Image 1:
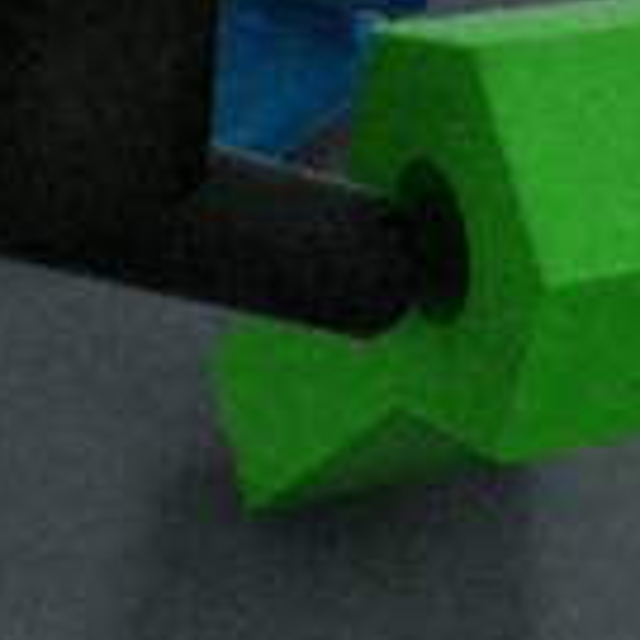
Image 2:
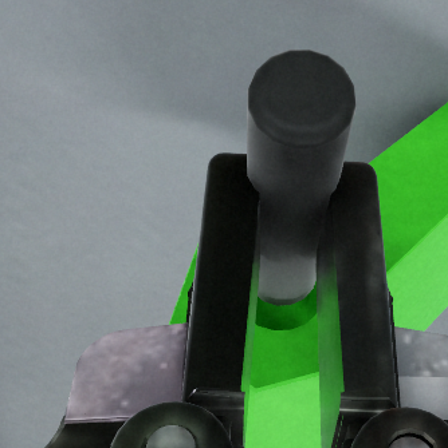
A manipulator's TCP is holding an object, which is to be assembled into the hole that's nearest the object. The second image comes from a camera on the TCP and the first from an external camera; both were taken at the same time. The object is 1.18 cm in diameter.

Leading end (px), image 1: (389, 271)
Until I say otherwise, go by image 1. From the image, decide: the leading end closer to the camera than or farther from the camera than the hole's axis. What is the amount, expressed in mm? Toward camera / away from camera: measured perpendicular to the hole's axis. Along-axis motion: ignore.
Farther, 1 mm
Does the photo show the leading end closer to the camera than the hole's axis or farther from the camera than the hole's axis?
Farther
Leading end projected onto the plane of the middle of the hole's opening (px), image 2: (280, 287)
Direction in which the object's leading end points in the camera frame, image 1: [0.77, 0.13, 0.62]
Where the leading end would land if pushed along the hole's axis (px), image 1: (426, 264)
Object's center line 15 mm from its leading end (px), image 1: (234, 231)
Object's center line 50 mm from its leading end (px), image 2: (295, 157)
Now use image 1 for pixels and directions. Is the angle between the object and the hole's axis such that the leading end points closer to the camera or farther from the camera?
Farther
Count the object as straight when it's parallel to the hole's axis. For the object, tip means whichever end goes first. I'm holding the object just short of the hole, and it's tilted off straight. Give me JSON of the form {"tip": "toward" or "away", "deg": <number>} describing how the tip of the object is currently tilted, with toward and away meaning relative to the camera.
{"tip": "away", "deg": 15}
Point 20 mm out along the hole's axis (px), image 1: (196, 282)
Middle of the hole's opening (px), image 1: (429, 242)
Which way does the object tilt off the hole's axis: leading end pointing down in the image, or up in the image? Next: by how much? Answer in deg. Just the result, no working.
Down, 20 degrees
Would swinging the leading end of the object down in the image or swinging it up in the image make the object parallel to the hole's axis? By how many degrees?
Up, 20 degrees
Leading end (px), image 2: (281, 274)
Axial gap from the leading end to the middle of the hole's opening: 3 mm
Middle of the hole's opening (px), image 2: (279, 297)
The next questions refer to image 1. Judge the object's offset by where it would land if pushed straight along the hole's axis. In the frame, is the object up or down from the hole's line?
It's down from the line in the frame.
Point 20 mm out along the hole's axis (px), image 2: (286, 214)
